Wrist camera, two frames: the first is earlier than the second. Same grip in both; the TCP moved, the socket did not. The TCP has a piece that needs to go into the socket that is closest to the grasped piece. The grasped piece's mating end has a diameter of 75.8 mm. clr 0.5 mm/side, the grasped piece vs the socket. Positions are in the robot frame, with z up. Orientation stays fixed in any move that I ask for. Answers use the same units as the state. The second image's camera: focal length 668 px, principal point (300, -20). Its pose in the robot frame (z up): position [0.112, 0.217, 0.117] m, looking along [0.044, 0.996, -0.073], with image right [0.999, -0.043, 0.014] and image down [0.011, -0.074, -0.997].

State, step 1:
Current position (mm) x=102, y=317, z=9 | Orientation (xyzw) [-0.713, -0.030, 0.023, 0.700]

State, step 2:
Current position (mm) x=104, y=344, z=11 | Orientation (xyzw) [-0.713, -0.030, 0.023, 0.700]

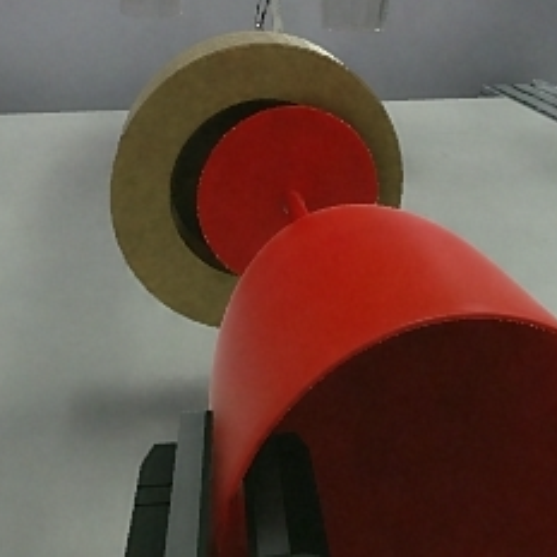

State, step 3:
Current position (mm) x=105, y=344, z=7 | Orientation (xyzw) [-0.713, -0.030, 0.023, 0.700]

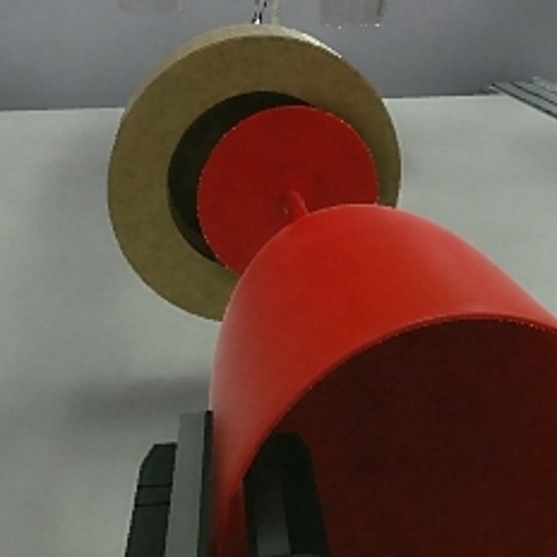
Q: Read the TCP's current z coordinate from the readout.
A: 7
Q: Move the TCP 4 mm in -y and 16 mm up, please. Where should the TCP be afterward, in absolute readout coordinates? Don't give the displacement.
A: x=105, y=340, z=23
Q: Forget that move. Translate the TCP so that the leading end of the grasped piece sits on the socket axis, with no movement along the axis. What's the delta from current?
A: x=-12, y=-2, z=5
